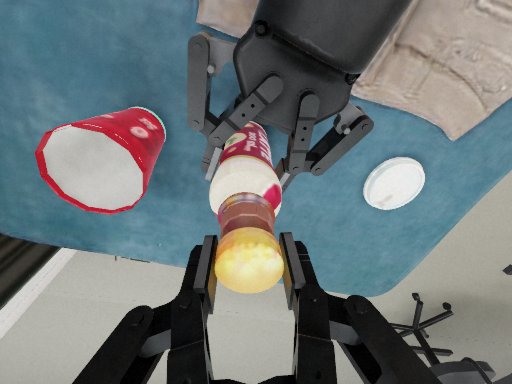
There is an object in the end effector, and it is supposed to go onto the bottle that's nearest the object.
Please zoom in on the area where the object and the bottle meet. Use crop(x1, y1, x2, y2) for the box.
crop(180, 190, 290, 300)
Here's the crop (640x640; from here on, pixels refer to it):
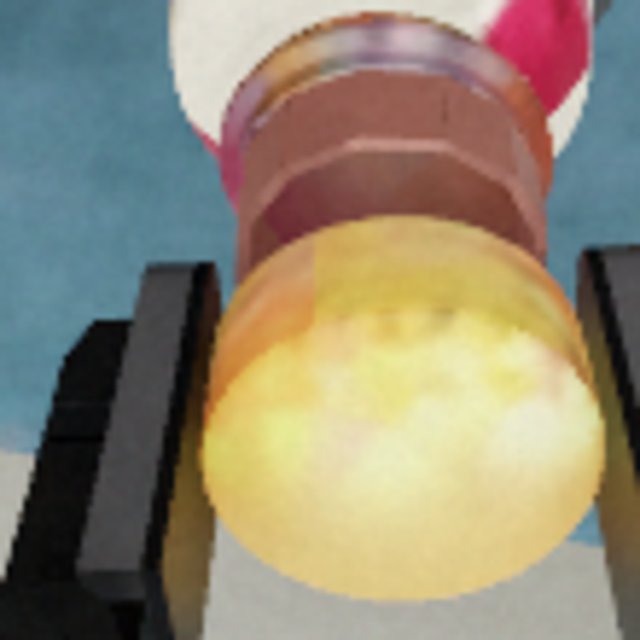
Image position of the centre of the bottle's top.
(391, 262)
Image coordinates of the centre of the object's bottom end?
(397, 356)
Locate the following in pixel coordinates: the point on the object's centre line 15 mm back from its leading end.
(400, 462)
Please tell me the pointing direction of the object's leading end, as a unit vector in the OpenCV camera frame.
[-0.05, -0.43, 0.90]
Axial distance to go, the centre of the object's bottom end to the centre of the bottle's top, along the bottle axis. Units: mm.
4.4 mm
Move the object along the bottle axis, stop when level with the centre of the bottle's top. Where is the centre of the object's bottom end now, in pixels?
(395, 326)
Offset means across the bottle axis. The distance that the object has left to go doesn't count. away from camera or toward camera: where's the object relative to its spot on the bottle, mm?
away from camera, 9.4 mm
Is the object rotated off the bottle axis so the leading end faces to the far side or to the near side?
Far side
